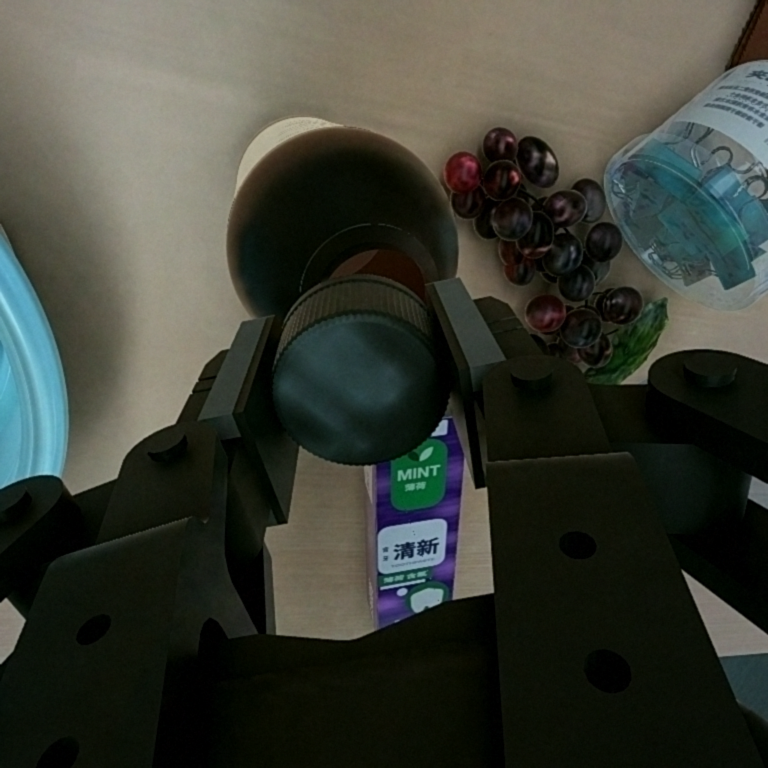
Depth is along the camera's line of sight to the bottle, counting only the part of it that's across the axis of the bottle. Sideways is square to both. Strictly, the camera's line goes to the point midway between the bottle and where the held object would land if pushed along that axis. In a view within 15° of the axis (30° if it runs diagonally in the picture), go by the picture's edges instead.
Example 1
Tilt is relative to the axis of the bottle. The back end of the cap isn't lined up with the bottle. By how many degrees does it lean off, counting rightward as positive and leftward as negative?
-10°
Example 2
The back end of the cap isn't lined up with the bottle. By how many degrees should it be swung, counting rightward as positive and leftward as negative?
+10°
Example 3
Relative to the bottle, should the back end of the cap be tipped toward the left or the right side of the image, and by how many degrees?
Toward the right side, 10 degrees
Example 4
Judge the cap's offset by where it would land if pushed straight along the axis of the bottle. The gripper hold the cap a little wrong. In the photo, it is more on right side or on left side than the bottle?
Left side
